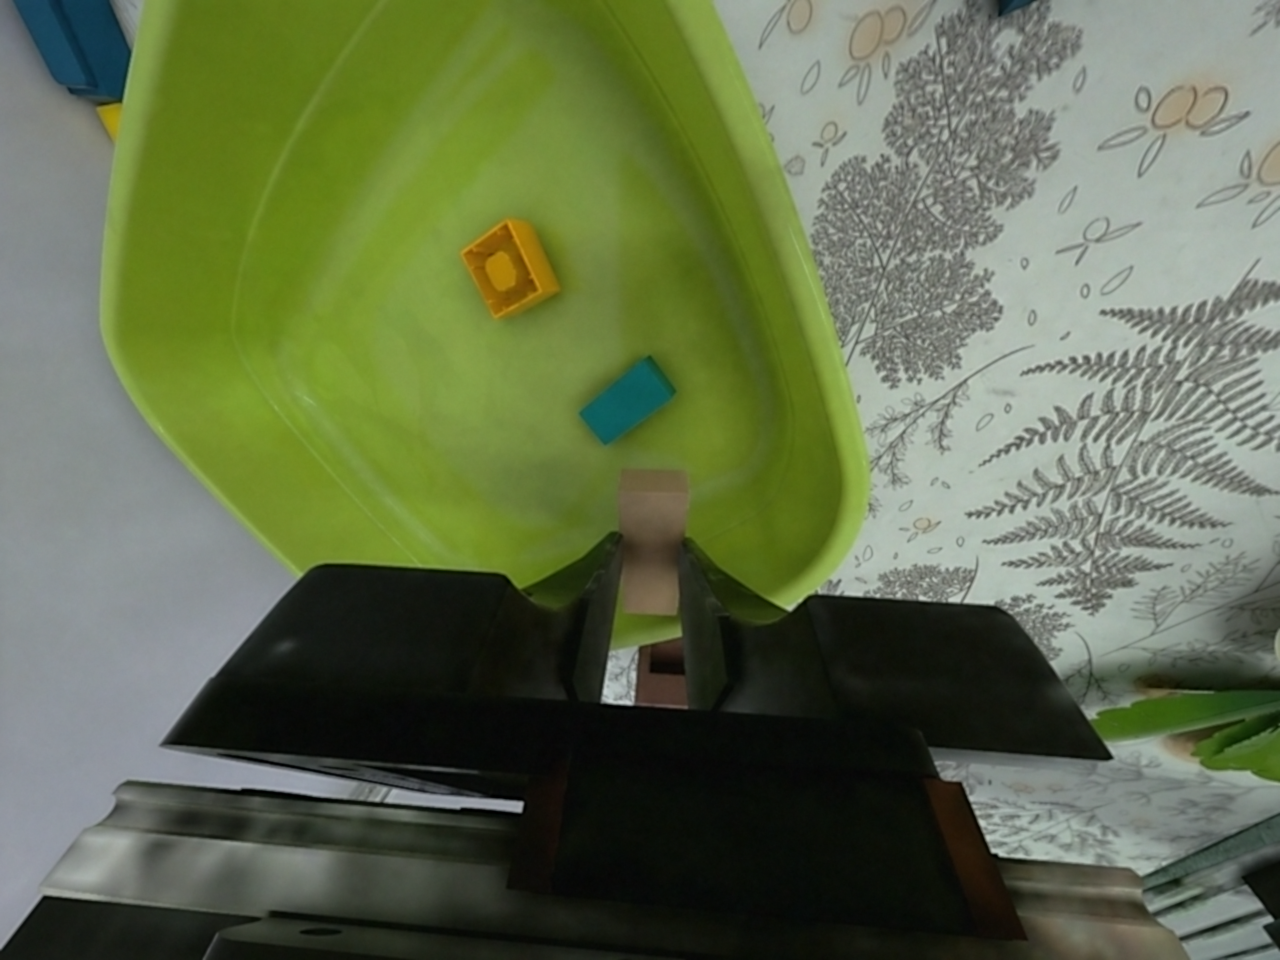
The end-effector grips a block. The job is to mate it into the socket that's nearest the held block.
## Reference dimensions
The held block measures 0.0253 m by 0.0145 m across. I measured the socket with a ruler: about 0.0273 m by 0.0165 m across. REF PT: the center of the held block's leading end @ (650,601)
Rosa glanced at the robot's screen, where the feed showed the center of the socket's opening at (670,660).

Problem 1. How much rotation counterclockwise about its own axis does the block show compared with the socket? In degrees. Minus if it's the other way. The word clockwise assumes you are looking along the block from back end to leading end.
+1

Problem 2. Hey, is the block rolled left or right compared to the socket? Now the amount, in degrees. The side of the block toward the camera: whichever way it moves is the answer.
Right, 1 deg

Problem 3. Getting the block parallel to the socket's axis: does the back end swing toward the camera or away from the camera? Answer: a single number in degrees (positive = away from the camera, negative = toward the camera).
-7

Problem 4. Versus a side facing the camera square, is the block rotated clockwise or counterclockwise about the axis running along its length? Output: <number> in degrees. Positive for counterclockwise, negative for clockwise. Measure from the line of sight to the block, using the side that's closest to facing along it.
0

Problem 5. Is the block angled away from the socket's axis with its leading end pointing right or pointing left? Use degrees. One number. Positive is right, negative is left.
-2

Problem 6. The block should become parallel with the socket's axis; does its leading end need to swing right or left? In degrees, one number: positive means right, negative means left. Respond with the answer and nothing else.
+2

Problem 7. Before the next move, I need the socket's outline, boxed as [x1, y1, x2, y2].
[647, 645, 693, 676]

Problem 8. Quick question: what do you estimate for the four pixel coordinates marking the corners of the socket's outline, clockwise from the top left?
(649,645), (692,647), (693,676), (647,673)

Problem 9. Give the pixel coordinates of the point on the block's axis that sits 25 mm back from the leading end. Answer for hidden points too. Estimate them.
(651,568)

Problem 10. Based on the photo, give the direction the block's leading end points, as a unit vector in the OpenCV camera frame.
[0.00, 0.78, 0.62]

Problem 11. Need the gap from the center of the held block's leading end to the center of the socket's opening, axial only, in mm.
71.0 mm

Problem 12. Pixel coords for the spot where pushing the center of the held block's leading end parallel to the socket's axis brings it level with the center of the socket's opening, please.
(652,656)
